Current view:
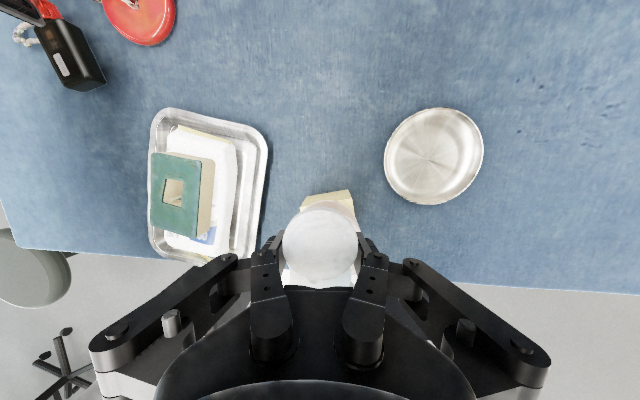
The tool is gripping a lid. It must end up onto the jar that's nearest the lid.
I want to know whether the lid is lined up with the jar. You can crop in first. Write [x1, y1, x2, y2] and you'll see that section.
[180, 100, 420, 340]
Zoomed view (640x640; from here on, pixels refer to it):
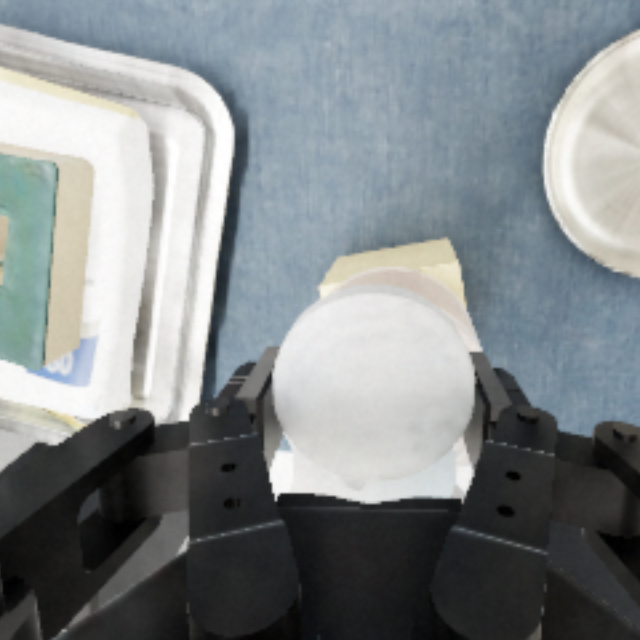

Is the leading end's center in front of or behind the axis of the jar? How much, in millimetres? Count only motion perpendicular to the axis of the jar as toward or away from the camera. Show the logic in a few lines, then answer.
Leading end at x=374, y=375, jar at x=373, y=467
Gap along the axis ≈ 2.3 mm
Pushed straight on, it lands at x=374, y=372
Its miss has a component of 95.0 px toward the viewer
Scale that way ≈ 3.17 px/mm
Offset = 95.0 / 3.17 = 30.0 mm
Final answer: 30.0 mm in front

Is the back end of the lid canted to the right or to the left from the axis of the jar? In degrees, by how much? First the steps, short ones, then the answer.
Leading end at x=374, y=375
10 mm back along its center line: x=373, y=392
If it were straight, that would be at x=371, y=392
The difference has a component of 2.1 px to the right
At about 3.94 px/mm, that's 2.1 / 3.94 = 0.5 mm
Its back end leans asin(0.5 / 10) = 3° that way, so its leading end points to the left
Final answer: 3° right

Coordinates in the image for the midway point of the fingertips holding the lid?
x=374, y=383

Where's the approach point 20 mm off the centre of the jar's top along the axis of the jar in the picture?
x=368, y=516

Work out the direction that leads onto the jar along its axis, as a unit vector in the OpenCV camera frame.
[0.07, -0.23, 0.97]

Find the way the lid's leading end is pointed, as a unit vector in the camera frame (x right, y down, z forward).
[0.01, -0.22, 0.97]

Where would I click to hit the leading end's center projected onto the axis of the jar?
x=373, y=472
